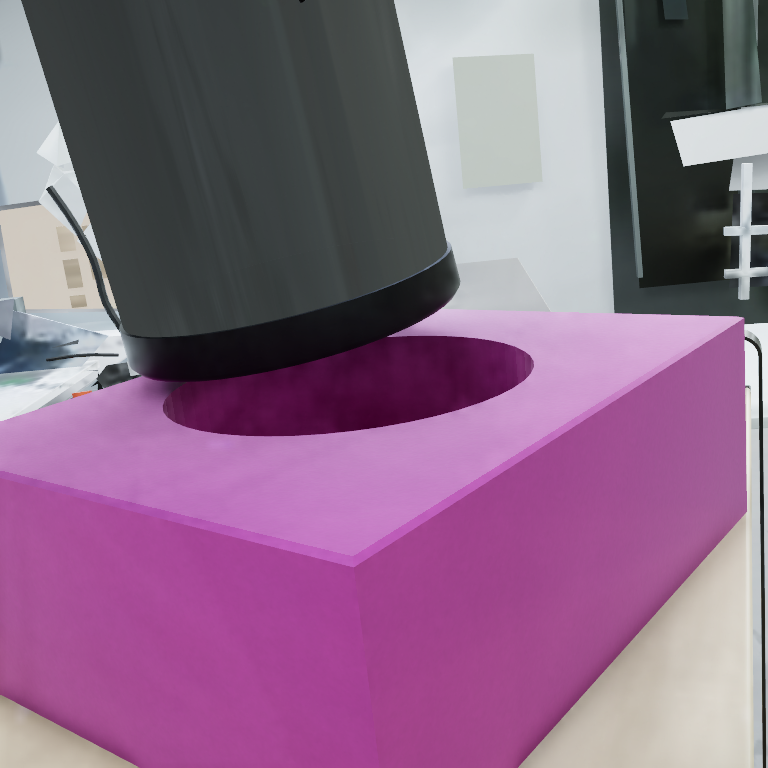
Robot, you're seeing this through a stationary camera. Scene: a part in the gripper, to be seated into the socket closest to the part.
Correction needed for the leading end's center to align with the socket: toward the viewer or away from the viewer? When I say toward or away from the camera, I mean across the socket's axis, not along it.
Toward
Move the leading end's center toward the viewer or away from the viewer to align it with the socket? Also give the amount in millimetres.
Toward, 21.2 mm
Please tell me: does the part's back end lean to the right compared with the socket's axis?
No
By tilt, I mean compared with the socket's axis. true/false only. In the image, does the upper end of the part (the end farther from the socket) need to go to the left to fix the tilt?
false
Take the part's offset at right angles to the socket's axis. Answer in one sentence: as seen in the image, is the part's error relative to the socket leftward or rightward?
Its error is leftward.
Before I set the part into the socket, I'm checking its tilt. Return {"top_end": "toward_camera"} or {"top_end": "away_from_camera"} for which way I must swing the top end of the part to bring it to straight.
{"top_end": "away_from_camera"}
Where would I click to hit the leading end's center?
[296, 321]
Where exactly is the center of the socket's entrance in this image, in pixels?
[348, 377]
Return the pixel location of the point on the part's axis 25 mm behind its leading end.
[269, 219]
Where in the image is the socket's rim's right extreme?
[528, 354]
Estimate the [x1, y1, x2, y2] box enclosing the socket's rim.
[162, 335, 533, 436]
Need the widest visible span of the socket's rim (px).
374 px
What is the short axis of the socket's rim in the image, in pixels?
90 px
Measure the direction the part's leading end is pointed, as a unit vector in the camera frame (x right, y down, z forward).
[0.22, 0.93, 0.30]
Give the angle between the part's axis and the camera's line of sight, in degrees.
78°
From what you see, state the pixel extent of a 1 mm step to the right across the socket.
4.5
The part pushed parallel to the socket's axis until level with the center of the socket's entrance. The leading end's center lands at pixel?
[302, 362]
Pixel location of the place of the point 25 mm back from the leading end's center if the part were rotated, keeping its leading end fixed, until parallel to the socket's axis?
[282, 217]
